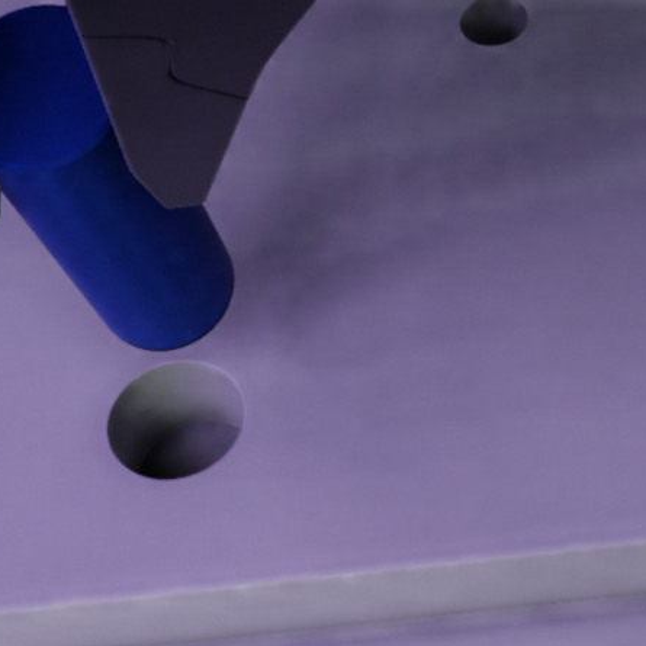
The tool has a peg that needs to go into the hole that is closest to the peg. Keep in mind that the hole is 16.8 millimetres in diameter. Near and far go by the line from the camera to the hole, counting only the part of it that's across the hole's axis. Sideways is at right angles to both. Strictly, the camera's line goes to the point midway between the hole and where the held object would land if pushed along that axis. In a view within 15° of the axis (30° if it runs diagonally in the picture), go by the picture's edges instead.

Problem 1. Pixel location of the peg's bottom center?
(165,285)
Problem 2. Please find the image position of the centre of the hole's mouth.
(175,418)
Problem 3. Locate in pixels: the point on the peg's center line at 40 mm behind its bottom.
(65,130)
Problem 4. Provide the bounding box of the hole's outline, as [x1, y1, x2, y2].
[108, 361, 242, 478]
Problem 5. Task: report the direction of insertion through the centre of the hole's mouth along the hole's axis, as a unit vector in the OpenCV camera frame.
[0.16, 0.52, 0.84]
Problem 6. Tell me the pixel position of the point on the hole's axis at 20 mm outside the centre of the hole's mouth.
(133,321)
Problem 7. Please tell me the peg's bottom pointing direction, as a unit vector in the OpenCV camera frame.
[0.14, 0.26, 0.96]
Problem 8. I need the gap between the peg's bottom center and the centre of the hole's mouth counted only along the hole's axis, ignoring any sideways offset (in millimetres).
18.6 mm
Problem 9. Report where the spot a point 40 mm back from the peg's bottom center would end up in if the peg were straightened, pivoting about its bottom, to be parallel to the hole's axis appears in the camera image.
(63,31)
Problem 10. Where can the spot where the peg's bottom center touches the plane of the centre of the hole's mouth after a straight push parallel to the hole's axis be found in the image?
(202,376)
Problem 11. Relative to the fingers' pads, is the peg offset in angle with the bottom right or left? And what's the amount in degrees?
Right, 1°
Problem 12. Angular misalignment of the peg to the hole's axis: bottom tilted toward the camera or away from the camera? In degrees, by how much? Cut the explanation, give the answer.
Away, 15°
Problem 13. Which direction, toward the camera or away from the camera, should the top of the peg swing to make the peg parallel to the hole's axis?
Away
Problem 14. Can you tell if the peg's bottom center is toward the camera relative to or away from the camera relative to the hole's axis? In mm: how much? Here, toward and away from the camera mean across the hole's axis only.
Away, 4.3 mm
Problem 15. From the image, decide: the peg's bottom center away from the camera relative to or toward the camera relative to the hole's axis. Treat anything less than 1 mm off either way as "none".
Away
